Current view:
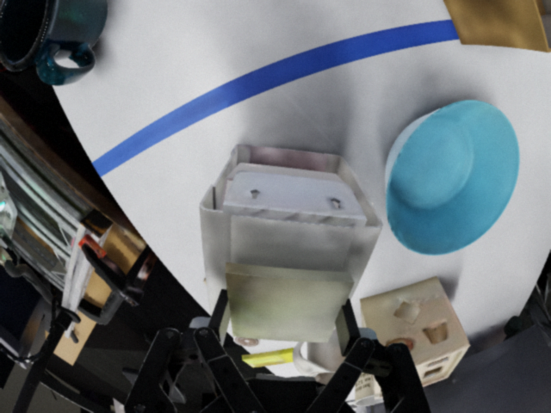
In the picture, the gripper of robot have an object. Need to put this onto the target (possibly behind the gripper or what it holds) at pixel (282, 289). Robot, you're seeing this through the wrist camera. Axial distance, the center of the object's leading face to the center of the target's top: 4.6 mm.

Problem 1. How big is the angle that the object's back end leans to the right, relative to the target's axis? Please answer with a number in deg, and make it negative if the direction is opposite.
0

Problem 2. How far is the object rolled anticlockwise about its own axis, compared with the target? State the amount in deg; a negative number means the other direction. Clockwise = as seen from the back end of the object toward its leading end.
2

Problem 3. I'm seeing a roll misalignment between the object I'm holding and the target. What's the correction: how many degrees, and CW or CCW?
2° CW

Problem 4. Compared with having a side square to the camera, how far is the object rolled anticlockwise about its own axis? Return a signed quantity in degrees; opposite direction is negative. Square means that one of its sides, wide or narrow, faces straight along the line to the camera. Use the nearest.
-4

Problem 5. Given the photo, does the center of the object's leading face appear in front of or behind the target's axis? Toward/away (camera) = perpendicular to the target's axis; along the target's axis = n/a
behind

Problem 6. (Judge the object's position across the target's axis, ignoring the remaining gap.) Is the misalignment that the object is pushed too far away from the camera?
Yes
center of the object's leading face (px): (283, 305)
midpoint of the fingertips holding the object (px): (285, 296)
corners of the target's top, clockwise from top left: (230, 215), (356, 228), (315, 332), (232, 325)
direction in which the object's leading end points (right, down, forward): [0.03, -0.54, 0.84]
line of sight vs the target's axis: 50°
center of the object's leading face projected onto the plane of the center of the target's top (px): (283, 300)
